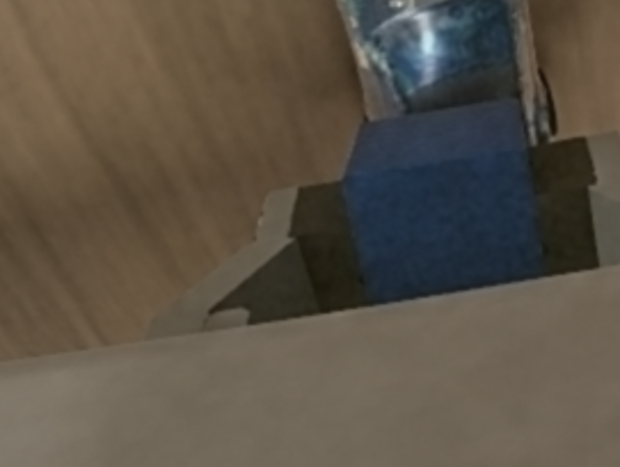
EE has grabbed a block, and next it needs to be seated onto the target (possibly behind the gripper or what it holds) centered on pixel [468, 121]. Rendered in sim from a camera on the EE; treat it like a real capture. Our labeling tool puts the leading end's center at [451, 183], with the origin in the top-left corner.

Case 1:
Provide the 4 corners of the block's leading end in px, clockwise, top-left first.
[358, 121], [518, 96], [541, 243], [389, 266]

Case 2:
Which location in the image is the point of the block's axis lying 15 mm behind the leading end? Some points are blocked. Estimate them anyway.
[449, 220]

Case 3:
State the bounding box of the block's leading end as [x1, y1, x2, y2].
[358, 96, 541, 266]

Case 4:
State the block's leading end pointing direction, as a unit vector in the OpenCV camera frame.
[0.01, -0.37, 0.93]

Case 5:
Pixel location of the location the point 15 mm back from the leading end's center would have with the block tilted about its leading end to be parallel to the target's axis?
[477, 252]

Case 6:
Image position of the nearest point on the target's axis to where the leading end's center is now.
[484, 160]

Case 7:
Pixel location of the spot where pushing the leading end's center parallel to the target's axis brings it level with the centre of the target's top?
[436, 143]

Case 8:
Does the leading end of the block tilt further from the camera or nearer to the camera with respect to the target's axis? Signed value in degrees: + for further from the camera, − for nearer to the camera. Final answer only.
27

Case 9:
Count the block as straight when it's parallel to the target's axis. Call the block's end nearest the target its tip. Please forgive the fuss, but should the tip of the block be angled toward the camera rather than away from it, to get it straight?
Yes

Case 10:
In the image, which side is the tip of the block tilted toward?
Right

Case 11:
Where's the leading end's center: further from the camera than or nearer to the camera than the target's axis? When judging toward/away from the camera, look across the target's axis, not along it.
further

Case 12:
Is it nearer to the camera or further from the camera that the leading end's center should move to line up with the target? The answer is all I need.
nearer

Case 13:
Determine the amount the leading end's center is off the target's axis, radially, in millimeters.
6
